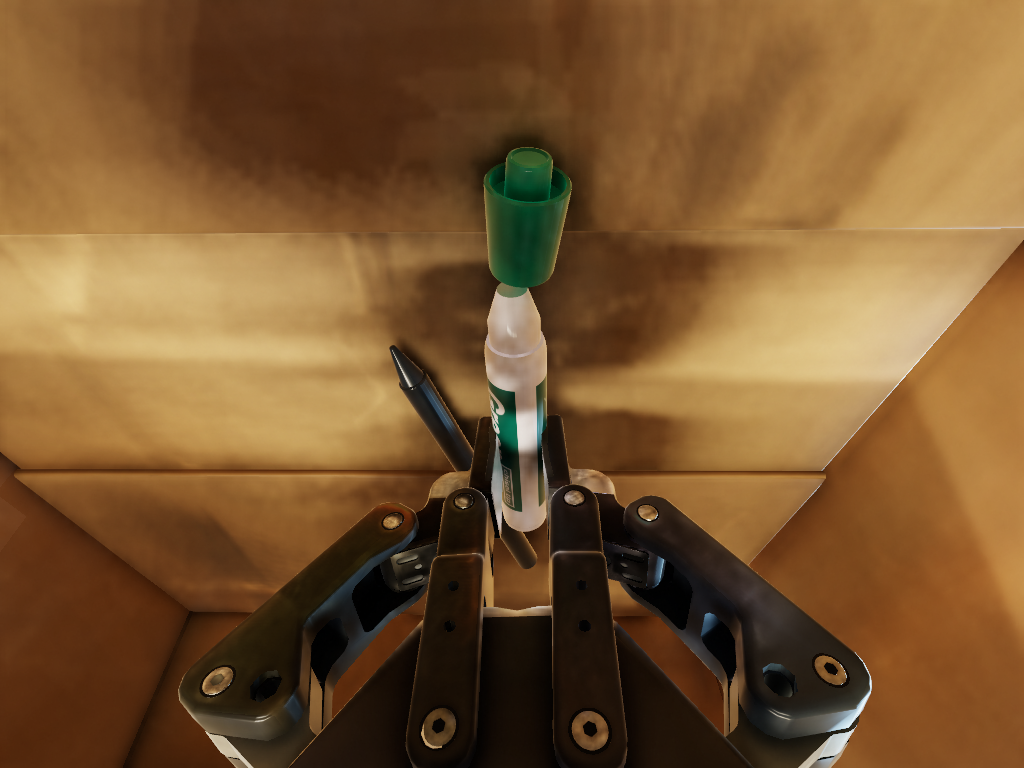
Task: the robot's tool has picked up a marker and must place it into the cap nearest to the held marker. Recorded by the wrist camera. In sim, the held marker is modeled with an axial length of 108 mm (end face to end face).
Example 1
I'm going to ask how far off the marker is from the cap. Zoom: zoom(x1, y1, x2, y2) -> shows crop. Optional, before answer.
zoom(390, 200, 590, 400)
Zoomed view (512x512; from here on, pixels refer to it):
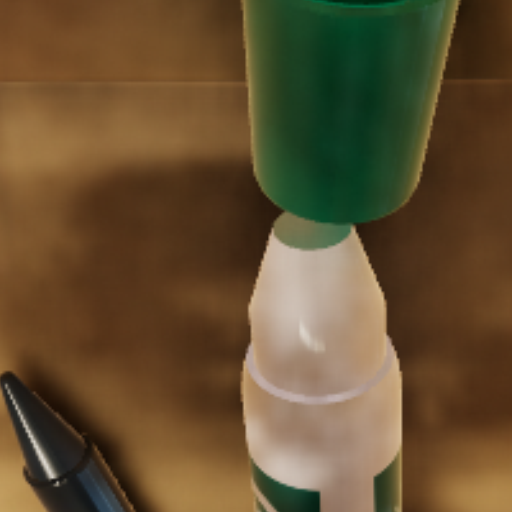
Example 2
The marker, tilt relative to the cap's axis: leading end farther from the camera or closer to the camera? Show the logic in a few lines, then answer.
Leading end at (312, 226)
30 mm back along its center line: (325, 443)
If it were straight, that would be at (300, 427)
The difference has a component of 16.0 px closer to the camera
At about 6.35 px/mm, that's 16.0 / 6.35 = 2.5 mm
Its tail end leans asin(2.5 / 30) = 5° that way, so its leading end points farther from the camera
So: farther
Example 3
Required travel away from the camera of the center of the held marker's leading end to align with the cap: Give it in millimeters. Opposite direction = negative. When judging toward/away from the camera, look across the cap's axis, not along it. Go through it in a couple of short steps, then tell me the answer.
Leading end at (312, 226), cap at (336, 172)
Gap along the axis ≈ 5.5 mm
Pushed straight in, it lands at (315, 182)
Its miss has a component of 11.1 px closer to the camera
Scale that way ≈ 6.31 px/mm
Offset = 11.1 / 6.31 = 1.8 mm
So: 1.8
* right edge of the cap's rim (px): (411, 178)
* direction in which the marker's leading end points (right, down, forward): [-0.05, -0.71, -0.70]
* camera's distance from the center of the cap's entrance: 13.1 cm
